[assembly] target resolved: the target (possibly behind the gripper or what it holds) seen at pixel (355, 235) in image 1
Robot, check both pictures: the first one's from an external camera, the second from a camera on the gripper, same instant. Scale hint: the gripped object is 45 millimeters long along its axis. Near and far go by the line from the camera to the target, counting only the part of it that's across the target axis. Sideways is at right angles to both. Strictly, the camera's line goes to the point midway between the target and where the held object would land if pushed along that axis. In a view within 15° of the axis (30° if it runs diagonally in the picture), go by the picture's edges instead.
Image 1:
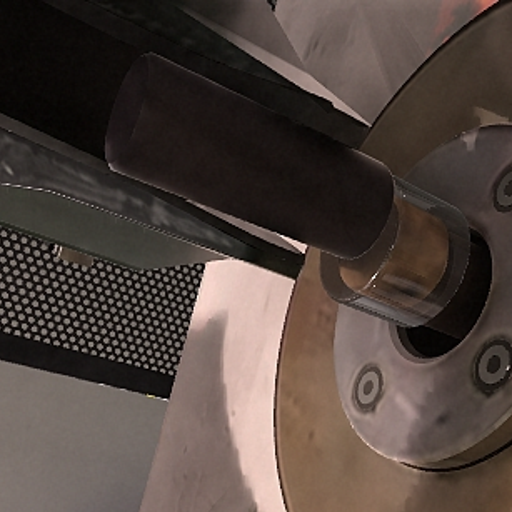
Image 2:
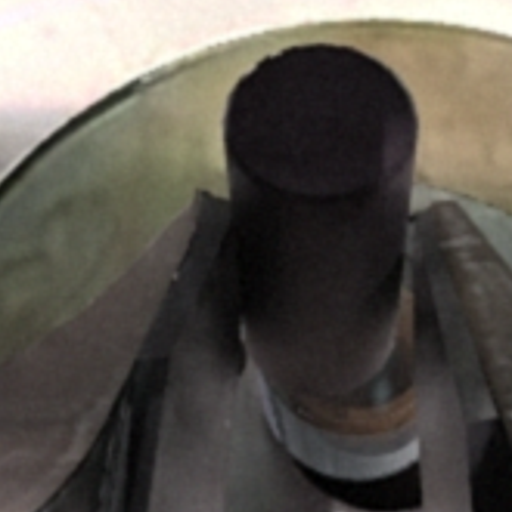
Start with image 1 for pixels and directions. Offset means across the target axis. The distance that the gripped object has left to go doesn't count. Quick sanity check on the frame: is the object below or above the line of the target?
Above
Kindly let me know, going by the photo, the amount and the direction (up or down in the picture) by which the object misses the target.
Up, 4.4 mm
